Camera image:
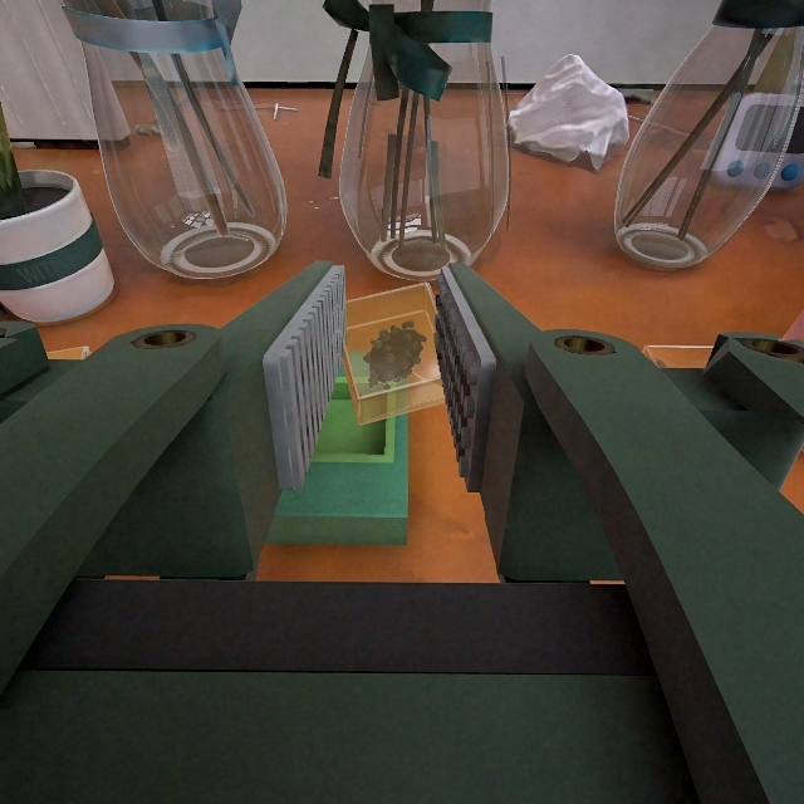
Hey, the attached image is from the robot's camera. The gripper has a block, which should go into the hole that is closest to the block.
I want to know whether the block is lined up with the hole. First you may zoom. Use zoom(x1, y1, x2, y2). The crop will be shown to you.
zoom(200, 210, 570, 580)
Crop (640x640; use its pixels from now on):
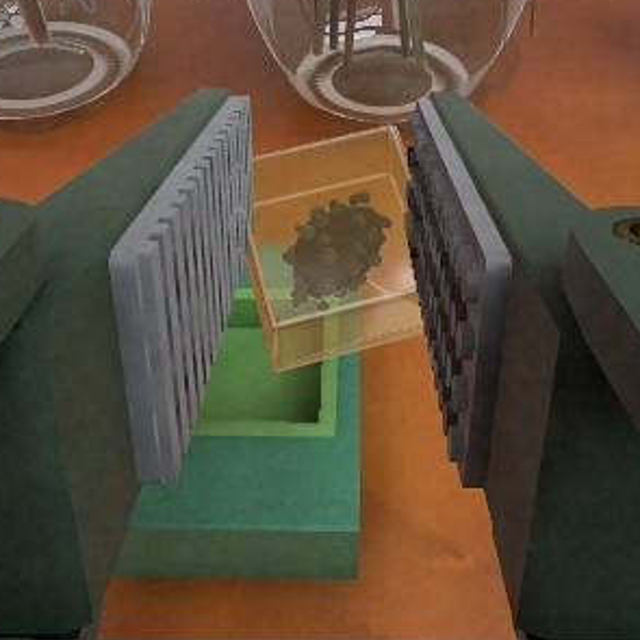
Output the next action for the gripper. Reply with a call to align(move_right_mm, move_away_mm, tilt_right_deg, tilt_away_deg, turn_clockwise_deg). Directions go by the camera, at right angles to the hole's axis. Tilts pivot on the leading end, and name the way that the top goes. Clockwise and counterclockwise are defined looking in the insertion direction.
align(-17.5, 6.4, 2, 20, 17)
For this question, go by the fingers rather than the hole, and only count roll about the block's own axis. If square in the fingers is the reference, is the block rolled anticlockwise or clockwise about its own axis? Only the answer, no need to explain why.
anticlockwise
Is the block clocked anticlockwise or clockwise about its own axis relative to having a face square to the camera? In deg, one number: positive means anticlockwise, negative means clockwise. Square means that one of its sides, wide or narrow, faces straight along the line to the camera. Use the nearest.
15
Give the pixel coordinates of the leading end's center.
[336, 267]
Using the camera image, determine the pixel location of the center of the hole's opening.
[247, 355]
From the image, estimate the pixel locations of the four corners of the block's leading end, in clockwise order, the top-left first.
[231, 210], [392, 172], [448, 328], [274, 374]
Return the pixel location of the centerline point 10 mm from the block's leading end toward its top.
[336, 238]
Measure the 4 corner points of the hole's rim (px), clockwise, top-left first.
[185, 297], [325, 299], [319, 422], [157, 419]
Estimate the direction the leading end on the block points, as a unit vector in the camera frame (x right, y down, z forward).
[-0.01, 0.38, 0.92]
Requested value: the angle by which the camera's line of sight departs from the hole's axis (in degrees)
41
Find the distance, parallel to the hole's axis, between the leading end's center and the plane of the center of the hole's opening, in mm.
28 mm
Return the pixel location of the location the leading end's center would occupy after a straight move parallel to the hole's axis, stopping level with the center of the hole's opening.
[337, 373]
